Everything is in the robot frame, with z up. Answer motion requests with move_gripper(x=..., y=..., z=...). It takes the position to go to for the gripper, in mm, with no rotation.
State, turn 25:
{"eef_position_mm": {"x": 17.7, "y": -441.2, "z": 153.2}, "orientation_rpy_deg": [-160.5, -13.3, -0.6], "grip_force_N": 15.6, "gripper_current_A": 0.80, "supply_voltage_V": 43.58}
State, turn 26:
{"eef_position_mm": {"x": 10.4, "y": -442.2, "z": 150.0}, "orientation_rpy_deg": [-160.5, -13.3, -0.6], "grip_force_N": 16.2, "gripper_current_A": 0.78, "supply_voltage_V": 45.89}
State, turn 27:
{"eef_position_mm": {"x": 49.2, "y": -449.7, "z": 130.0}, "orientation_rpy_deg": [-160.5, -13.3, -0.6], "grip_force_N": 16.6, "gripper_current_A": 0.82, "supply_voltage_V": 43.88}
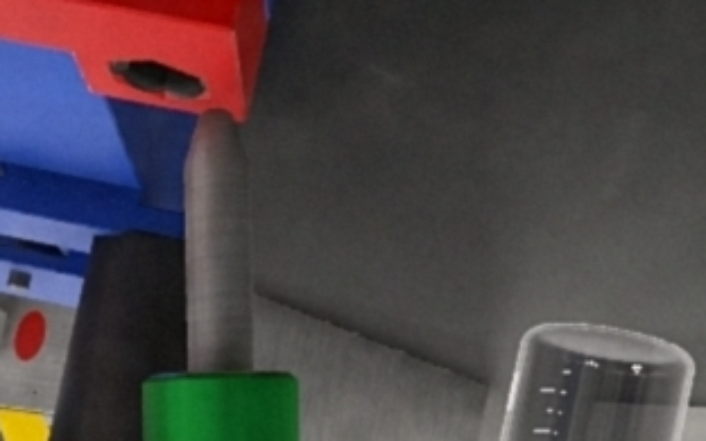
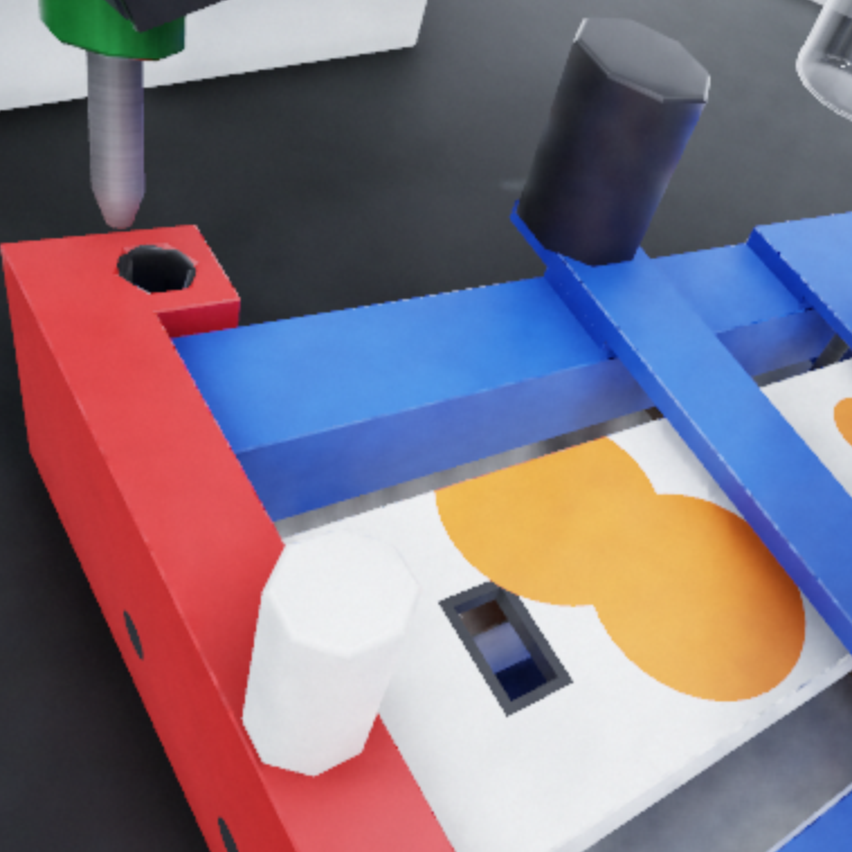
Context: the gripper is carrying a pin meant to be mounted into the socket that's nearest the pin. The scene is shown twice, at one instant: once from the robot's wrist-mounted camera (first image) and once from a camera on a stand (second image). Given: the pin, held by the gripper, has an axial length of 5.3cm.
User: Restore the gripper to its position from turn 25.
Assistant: move_gripper(x=17.7, y=-441.2, z=153.2)

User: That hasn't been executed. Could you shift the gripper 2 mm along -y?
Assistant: move_gripper(x=49.2, y=-451.7, z=130.0)
